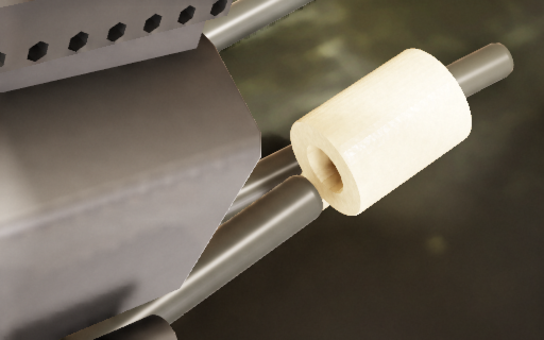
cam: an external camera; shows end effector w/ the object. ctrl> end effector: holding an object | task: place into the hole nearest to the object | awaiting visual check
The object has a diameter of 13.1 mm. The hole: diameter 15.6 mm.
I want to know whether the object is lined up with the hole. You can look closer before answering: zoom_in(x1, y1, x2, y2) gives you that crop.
zoom_in(170, 60, 390, 280)
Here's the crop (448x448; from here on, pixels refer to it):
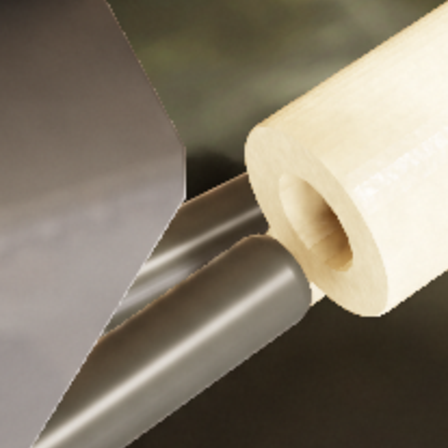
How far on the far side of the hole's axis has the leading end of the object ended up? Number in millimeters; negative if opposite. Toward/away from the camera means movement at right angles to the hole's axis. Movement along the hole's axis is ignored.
-2
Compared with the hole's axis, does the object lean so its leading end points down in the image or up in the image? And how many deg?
1° up
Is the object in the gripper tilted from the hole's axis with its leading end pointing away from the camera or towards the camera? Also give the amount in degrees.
1° away
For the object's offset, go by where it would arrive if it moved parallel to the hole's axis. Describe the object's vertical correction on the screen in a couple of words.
Move it up
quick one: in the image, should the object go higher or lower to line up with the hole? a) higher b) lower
a
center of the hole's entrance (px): (315, 222)
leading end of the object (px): (284, 270)
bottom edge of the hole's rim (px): (348, 271)
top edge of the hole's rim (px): (282, 174)
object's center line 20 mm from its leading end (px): (168, 352)
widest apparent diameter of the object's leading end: 95 px
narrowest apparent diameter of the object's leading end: 35 px
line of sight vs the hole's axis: 68°
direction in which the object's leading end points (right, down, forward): [0.77, -0.53, 0.36]
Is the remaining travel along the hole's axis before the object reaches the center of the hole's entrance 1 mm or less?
no
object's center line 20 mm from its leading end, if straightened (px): (165, 351)
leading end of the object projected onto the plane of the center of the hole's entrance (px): (331, 238)
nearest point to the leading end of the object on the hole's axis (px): (267, 254)
